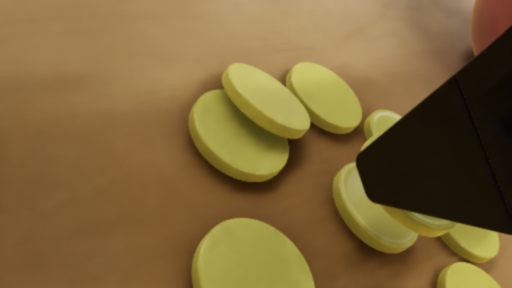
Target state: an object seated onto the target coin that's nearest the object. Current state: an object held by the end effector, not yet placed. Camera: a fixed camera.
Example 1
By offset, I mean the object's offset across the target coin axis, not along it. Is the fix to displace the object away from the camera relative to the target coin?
Yes
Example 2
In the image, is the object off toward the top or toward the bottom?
Bottom
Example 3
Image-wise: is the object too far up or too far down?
Too far down
